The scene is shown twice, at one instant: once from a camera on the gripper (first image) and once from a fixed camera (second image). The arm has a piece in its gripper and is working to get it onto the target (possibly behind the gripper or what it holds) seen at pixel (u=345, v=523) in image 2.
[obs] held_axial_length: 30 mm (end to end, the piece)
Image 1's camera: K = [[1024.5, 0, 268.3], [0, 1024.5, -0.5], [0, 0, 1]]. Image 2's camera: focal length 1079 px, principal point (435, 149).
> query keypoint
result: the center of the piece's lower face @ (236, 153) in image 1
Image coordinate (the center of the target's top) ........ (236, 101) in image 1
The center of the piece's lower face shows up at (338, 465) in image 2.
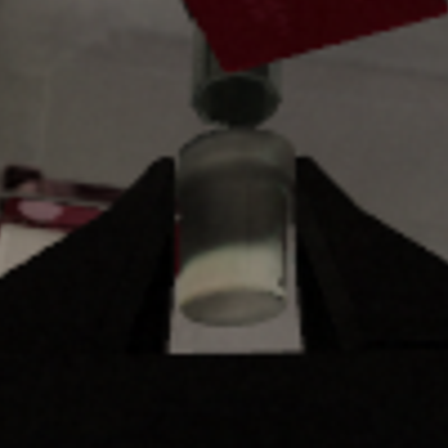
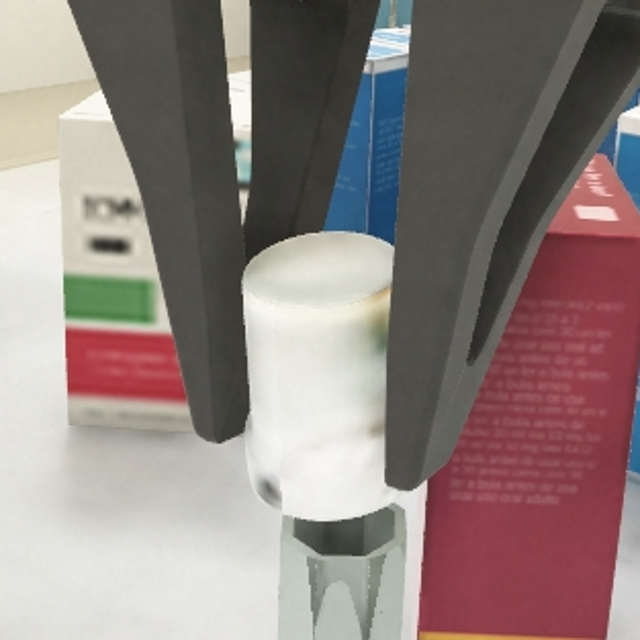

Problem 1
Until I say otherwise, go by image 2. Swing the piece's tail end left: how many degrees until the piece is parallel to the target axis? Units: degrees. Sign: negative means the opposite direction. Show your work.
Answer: Leading end at (338, 465)
20 mm back along its center line: (328, 335)
If it were straight, that would be at (344, 320)
The difference has a component of 15.0 px left
At about 8.32 px/mm, that's 15.0 / 8.32 = 1.8 mm
Its tail end leans asin(1.8 / 20) = 5° that way, so its leading end points right
Final answer: -5
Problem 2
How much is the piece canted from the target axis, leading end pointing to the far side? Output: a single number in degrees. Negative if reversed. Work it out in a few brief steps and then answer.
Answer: If it were straight, the piece would be seen about 58° from end-on
It's seen about 48° from end-on
Its tail end leans 58 - 48 = 10° to the near side, so its leading end points to the far side
Final answer: +10
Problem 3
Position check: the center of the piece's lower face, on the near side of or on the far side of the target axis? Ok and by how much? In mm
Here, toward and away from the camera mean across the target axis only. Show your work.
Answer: Image 2: leading end at (338, 465), target at (345, 523)
Image 1: leading end at (236, 153), target at (236, 101)
Let g be the gap along the axis, d the offset away from image 2's camera, and s the offset to the right in image 2
s ≈ -1.1 mm
In image 2 it looks 7.0 mm out along the axis: 0.82 g + 0.57 d = 7.0
In image 1 it looks 9.4 mm out along the axis: 0.73 g - 0.62 d - 0.28 s = 9.4
Solving: g = 10.3 mm, d = -2.5 mm
Final answer: 2.5 mm to the near side
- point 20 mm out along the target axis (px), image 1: (236, 185)
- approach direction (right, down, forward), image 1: [-0.02, -0.66, 0.75]
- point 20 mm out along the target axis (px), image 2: (351, 386)
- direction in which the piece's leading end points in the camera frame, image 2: [0.02, 0.90, 0.44]
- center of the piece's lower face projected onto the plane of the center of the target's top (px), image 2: (335, 535)
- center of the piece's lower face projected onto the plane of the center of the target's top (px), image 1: (236, 111)
